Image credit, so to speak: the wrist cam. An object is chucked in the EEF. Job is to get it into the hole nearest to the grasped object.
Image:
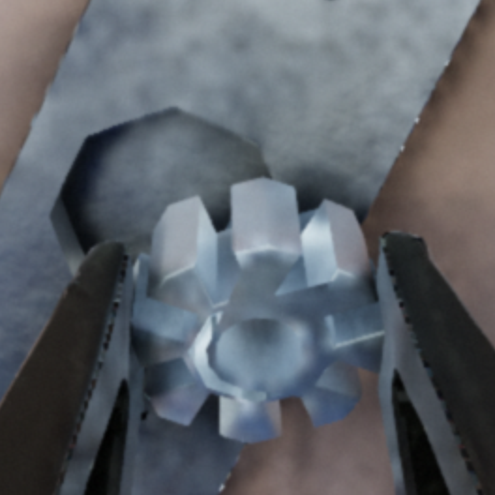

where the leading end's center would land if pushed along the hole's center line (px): (252, 239)
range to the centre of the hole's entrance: 11.8 cm
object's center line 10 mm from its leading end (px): (258, 338)
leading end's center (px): (254, 274)
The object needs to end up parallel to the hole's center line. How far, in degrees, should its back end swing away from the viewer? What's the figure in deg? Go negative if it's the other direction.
-14
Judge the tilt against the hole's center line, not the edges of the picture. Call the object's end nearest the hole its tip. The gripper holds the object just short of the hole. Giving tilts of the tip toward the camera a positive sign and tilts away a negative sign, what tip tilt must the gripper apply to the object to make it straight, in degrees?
-14°
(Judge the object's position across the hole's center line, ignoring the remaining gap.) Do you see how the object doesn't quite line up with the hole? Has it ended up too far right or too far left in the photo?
It's ended up too far right.
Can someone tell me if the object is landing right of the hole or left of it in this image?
It's landing right of it.
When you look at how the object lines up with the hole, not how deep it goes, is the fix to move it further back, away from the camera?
No
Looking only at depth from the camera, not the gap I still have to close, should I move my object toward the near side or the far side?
Toward the near side.
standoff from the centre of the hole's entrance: 9.4 mm
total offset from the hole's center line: 12.3 mm
